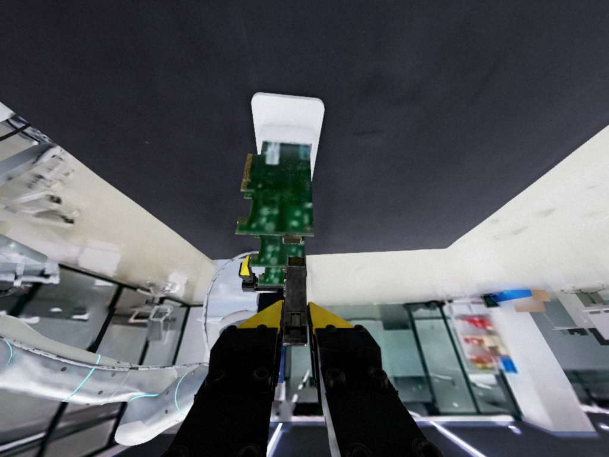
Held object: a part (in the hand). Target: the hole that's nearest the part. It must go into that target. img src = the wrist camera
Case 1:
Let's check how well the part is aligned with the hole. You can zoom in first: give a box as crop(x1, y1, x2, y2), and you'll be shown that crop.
crop(240, 200, 360, 320)
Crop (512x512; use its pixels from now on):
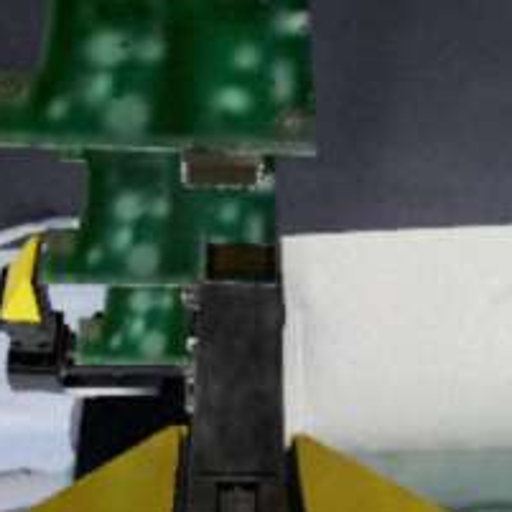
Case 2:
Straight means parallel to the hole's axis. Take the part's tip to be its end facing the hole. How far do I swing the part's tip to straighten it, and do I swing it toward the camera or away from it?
6°, toward the camera
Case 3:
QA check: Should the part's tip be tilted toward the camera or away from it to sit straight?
The tip should be tilted 6° toward the camera.
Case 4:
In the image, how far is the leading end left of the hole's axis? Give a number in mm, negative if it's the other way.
-4
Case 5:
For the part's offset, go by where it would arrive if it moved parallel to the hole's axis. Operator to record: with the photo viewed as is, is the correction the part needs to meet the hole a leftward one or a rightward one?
Leftward
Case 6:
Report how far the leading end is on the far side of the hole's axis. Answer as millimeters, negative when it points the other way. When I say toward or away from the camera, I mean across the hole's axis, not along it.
-10
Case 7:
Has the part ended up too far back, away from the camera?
No
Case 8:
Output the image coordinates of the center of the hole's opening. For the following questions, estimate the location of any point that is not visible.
[222, 174]
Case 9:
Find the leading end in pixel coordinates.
[240, 238]
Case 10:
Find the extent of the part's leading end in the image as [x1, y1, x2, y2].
[200, 225, 282, 251]
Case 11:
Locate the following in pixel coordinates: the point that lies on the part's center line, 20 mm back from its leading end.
[238, 350]
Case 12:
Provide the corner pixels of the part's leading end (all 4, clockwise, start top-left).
[201, 225], [282, 228], [277, 251], [200, 248]
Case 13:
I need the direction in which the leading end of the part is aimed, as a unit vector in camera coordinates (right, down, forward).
[-0.01, -0.80, 0.60]
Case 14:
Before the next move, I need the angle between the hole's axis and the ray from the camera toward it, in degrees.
63
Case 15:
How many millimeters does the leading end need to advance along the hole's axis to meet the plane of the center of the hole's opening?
18 mm
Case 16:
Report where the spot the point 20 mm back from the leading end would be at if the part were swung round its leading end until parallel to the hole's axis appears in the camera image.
[240, 353]
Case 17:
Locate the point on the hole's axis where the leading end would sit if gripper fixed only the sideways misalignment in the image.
[220, 260]
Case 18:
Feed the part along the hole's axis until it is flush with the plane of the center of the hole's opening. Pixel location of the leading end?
[241, 150]
